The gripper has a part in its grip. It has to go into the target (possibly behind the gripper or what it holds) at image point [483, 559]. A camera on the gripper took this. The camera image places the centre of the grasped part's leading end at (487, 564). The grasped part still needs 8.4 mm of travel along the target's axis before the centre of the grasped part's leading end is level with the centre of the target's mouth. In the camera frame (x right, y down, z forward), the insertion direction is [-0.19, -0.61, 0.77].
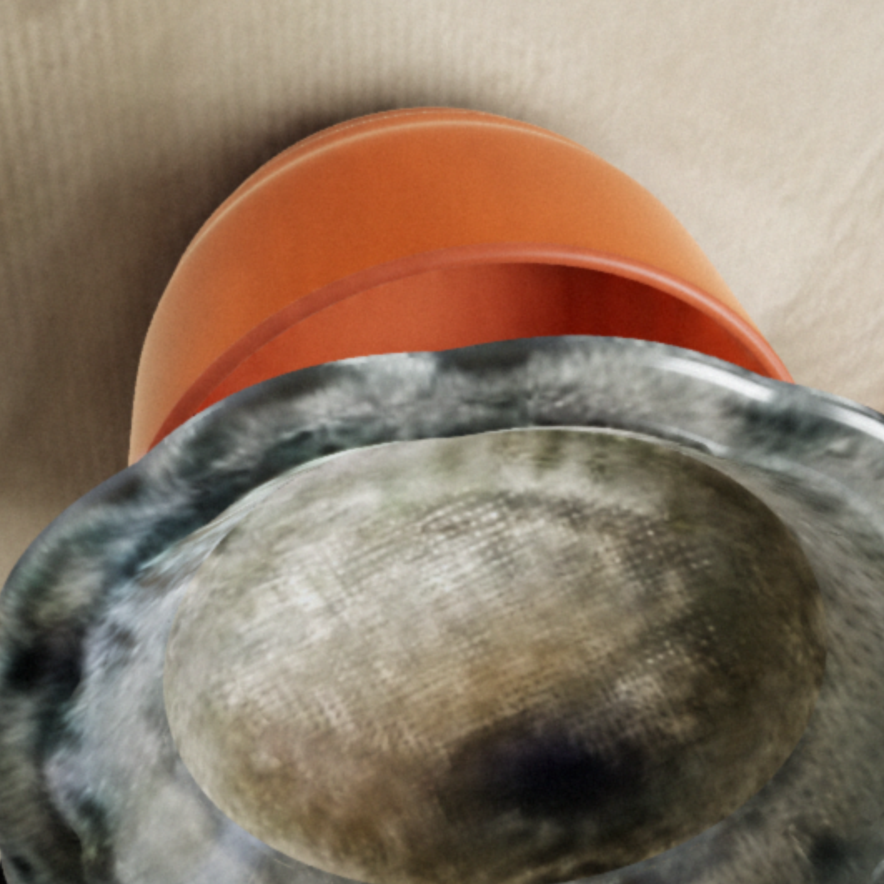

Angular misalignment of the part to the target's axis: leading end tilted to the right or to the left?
right
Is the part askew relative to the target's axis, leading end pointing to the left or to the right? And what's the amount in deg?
7° right
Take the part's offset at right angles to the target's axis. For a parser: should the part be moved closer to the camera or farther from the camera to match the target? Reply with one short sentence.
It should be moved farther from the camera.
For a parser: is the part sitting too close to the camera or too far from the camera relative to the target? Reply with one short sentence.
It is too close to the camera.
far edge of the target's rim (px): (541, 771)
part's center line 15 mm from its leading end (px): (497, 672)
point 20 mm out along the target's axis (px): (519, 692)
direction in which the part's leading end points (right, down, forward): [-0.08, -0.63, 0.77]
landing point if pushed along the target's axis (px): (472, 512)
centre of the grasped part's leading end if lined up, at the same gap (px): (497, 612)
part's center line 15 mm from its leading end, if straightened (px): (516, 669)
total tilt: 7°
